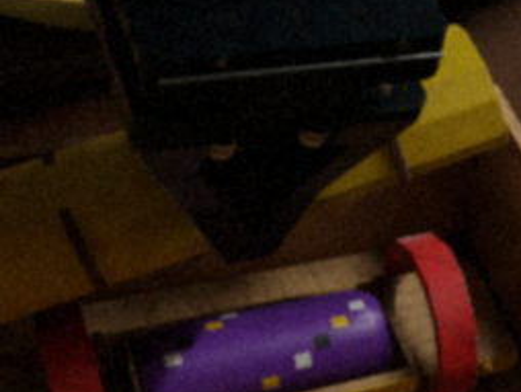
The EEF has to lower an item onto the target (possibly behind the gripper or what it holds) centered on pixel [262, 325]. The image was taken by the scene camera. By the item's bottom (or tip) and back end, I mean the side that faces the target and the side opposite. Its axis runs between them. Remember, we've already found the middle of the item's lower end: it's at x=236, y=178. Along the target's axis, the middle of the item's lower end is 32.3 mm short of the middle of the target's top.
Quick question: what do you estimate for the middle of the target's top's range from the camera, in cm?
36.4 cm

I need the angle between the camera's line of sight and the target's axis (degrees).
40.2

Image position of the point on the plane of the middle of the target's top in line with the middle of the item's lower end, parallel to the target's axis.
x=238, y=256

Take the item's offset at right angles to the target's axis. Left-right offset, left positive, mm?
6.2 mm

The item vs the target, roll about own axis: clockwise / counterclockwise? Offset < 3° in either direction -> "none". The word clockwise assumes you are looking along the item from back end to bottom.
none

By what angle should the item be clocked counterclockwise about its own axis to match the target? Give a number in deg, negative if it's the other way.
-1.2

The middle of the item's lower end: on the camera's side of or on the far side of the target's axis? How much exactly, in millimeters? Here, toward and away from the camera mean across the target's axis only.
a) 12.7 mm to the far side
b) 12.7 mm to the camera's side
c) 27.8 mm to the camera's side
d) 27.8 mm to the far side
d

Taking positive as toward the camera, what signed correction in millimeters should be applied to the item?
+27.8 mm

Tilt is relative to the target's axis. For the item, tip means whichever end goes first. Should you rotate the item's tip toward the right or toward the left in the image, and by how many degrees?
Toward the left, 12.5°

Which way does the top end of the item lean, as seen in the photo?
Left

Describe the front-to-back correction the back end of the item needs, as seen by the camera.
Leaning away from the camera

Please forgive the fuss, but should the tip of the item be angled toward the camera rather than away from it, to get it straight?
Yes
